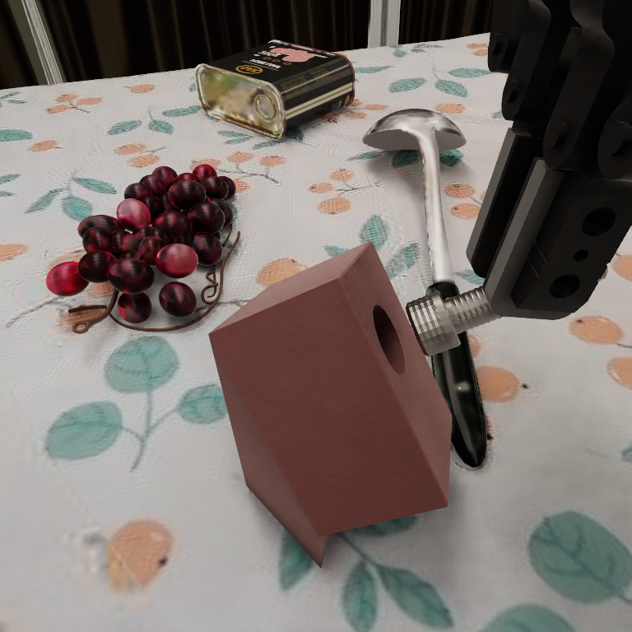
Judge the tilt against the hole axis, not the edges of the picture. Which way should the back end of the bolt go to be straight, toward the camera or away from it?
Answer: Toward the camera, by 8°.
